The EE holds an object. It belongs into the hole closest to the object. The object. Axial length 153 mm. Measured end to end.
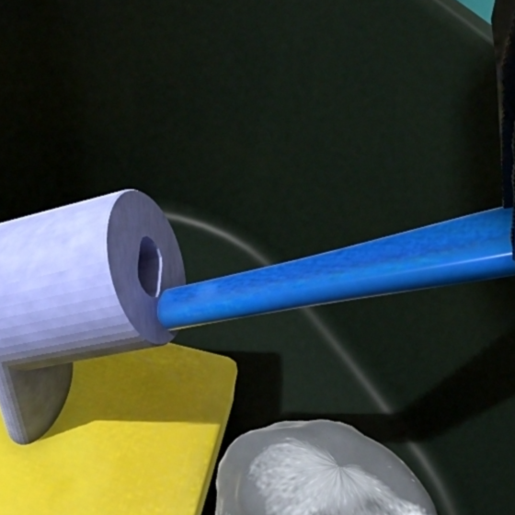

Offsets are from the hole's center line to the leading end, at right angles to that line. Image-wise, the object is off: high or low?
Low

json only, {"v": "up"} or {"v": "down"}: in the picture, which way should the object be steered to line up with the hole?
{"v": "up"}

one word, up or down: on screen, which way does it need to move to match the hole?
up
